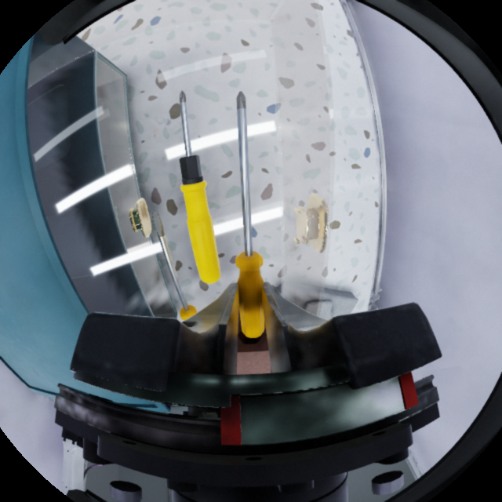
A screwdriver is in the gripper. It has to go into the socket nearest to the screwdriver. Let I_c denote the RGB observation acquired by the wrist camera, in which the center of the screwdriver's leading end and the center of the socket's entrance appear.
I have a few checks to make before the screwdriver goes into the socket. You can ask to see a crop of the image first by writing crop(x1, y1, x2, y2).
crop(190, 260, 300, 370)
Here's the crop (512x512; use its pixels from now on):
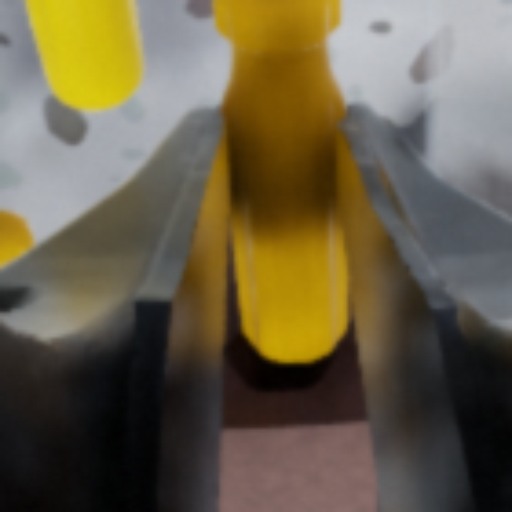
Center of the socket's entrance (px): [281, 350]
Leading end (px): [295, 331]
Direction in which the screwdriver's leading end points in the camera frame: [0.04, 0.90, 0.42]
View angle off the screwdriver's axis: 43°
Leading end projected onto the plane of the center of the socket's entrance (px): [296, 339]
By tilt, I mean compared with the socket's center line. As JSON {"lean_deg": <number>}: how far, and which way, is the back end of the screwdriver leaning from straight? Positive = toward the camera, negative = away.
{"lean_deg": -3}
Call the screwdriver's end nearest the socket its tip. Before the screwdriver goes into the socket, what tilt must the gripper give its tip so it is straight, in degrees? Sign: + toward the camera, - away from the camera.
-3°
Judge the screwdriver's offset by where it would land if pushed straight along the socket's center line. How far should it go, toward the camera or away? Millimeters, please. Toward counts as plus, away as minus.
+2 mm
